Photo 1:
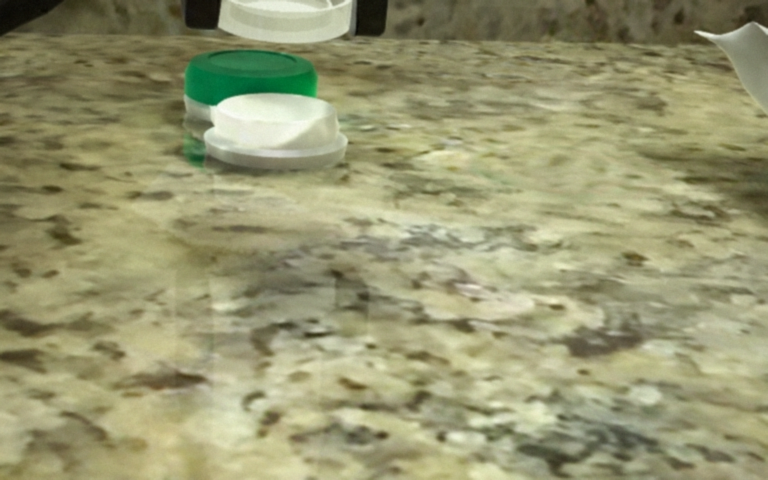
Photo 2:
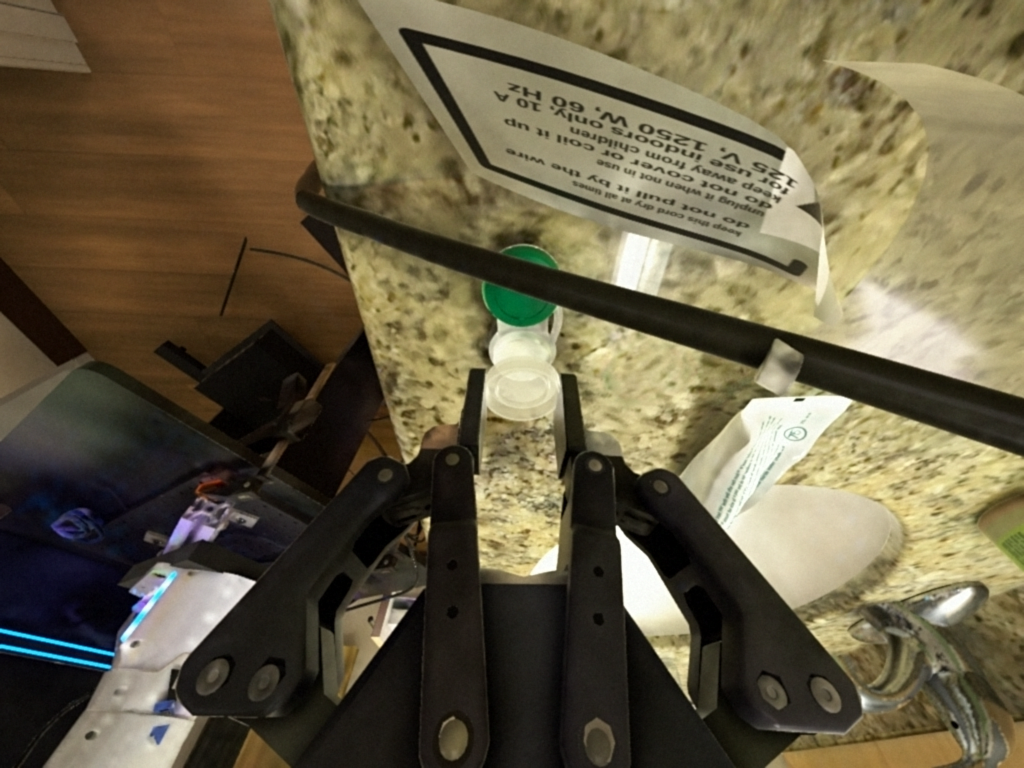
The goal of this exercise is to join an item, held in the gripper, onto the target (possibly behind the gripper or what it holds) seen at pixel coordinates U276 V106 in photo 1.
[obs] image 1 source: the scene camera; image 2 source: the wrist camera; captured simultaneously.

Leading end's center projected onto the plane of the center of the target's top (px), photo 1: (277,104)
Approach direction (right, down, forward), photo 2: [0.04, -0.63, 0.77]
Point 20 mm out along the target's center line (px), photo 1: (280,18)
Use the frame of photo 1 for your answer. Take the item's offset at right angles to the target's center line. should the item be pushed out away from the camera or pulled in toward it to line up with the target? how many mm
pulled in toward the camera, 1.7 mm
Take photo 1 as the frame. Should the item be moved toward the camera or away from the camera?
toward the camera
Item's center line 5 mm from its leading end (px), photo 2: (522,392)
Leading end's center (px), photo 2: (522,383)
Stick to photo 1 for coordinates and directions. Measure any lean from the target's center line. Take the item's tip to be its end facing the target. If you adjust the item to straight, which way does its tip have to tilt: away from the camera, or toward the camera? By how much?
Toward the camera, 6 degrees
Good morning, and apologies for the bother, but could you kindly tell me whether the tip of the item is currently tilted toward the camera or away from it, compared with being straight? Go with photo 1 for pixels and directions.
Away
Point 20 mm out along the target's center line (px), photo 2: (521,387)
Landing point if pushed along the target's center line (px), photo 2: (522,357)
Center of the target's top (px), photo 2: (522,360)
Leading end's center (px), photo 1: (280,20)
